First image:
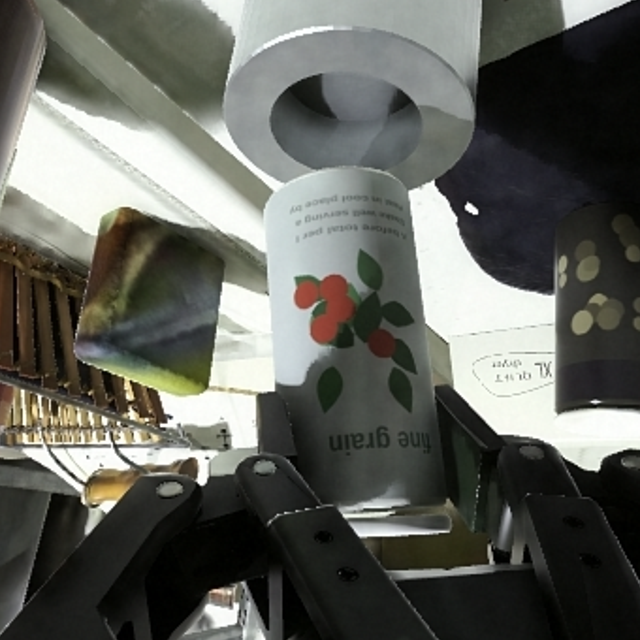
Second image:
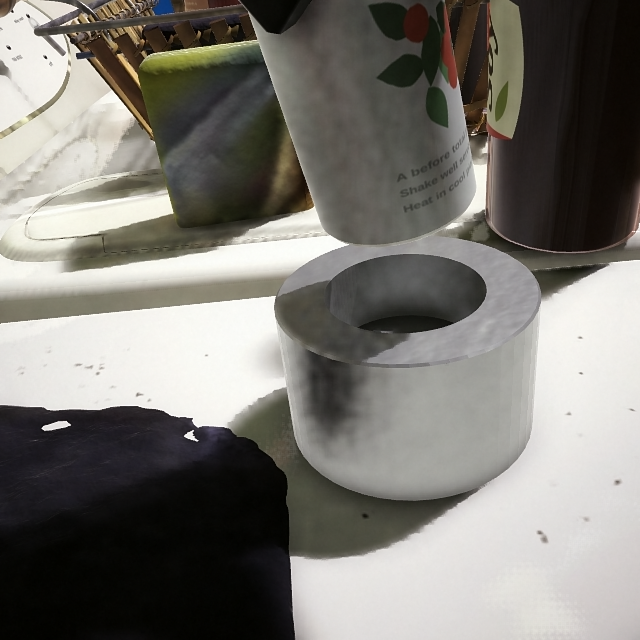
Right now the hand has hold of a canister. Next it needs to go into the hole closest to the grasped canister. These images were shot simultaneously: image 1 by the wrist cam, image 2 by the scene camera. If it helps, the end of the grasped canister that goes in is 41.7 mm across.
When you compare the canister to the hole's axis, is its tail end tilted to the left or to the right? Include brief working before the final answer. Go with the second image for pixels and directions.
Leading end at [397, 206]
30 mm back along its center line: [371, 98]
If it were straight, that would be at [392, 89]
The difference has a component of 20.9 px to the left
At about 4.2 px/mm, that's 20.9 / 4.2 = 5.0 mm
Its tail end leans asin(5.0 / 30) = 10° that way, so its leading end points to the right
=> Left
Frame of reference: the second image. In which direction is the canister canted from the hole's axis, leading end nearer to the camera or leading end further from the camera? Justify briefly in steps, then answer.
If it were straight, the canister would be seen about 68° from end-on
It's seen about 61° from end-on
Its tail end leans 68 - 61 = 7° nearer to the camera, so its leading end points further from the camera
=> Further
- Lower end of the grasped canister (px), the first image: [335, 202]
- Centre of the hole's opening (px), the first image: [344, 129]
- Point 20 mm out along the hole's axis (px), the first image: [337, 186]
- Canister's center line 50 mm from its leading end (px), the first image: [348, 371]
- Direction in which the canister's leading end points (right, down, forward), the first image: [-0.04, -0.97, 0.25]
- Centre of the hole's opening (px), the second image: [403, 289]
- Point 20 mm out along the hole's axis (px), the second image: [400, 224]
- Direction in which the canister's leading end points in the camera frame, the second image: [0.28, 0.76, 0.59]
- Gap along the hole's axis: 25.1 mm
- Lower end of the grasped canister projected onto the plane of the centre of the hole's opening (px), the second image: [402, 289]
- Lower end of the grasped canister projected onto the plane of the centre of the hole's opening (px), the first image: [345, 130]
